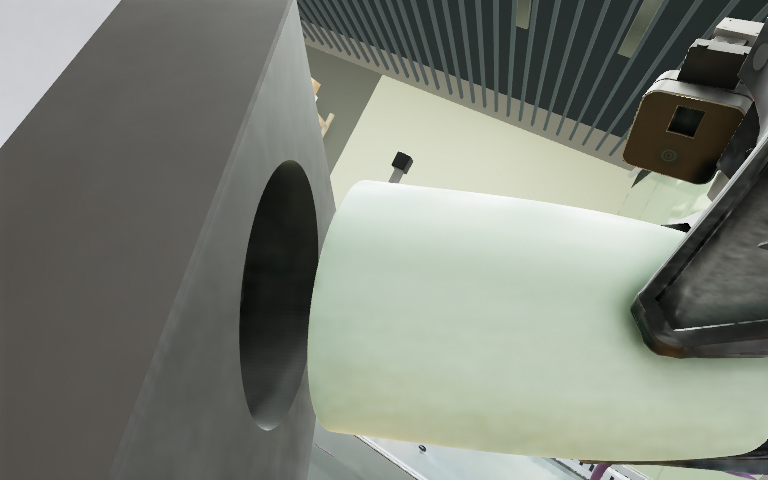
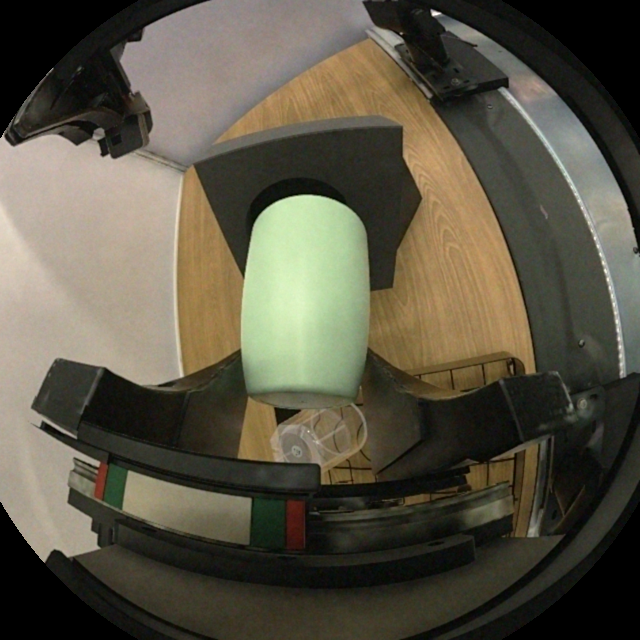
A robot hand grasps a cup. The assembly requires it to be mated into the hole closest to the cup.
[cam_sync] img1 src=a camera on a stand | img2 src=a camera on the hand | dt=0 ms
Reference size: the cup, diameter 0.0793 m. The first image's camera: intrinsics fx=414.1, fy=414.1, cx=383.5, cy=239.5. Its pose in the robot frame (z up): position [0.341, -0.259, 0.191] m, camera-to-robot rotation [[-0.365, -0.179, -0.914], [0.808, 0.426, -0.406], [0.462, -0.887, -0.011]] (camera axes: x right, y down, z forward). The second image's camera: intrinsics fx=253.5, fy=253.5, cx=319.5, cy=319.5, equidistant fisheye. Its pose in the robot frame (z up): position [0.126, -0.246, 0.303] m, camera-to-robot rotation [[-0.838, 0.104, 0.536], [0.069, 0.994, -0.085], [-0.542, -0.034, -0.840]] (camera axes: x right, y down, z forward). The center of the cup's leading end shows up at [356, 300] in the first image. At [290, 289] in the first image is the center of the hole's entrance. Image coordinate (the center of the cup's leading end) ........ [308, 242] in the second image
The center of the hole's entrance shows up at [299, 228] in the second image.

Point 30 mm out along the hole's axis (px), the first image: [384, 294]
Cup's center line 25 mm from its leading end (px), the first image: [432, 309]
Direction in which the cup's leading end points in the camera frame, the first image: [-0.97, -0.08, 0.23]
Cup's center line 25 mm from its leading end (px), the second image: [307, 270]
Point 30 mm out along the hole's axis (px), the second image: [301, 252]
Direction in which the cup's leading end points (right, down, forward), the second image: [0.01, -0.88, 0.48]
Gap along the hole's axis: 21 mm
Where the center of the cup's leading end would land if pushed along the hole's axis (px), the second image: [307, 226]
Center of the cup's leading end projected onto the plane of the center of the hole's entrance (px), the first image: [294, 297]
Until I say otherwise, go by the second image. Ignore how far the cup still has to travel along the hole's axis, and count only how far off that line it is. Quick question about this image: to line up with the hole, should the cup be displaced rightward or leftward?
It should be displaced leftward.
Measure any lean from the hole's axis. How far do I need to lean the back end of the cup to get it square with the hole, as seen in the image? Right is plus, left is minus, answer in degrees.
7°
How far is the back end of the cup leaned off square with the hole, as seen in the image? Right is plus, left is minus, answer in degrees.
-7°
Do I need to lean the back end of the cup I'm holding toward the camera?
Yes.
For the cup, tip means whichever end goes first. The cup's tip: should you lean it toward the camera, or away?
away
